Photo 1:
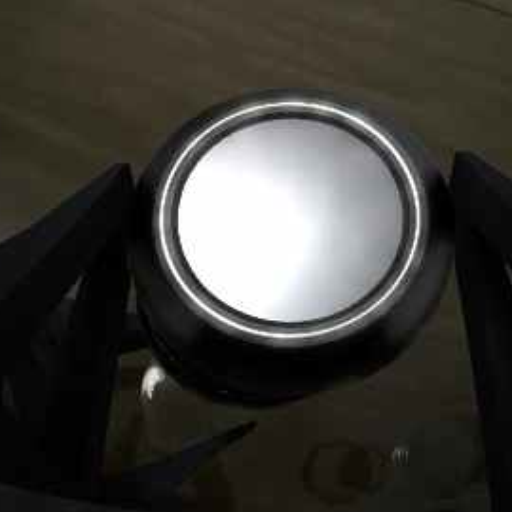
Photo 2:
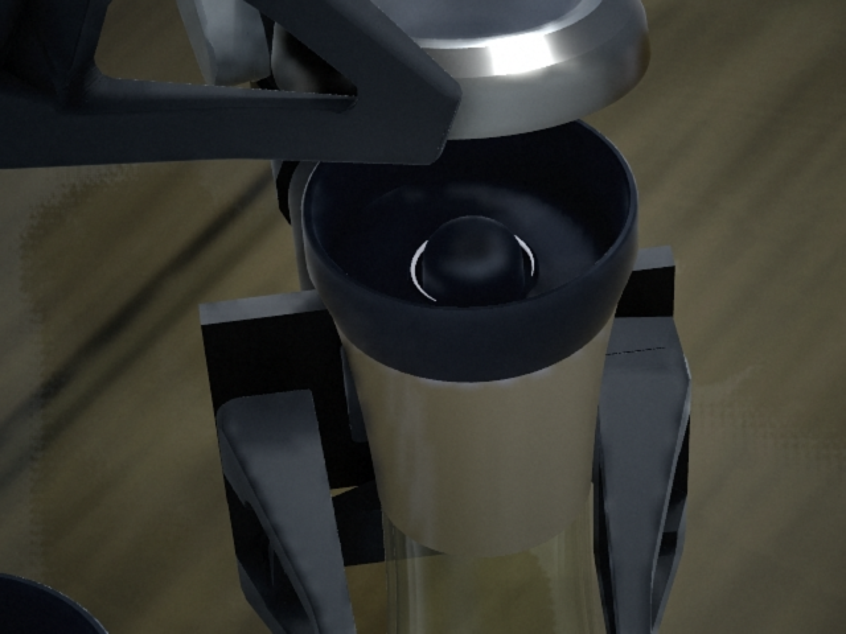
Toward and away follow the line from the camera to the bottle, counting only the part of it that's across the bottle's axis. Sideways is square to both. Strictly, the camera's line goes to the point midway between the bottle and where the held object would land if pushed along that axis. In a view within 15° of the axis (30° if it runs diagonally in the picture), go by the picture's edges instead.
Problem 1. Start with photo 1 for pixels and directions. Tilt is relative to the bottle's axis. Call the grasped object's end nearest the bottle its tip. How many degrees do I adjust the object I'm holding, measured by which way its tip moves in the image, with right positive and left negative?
-10°
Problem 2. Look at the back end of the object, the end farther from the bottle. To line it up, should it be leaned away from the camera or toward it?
Away
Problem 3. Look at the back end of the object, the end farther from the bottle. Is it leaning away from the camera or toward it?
Toward it
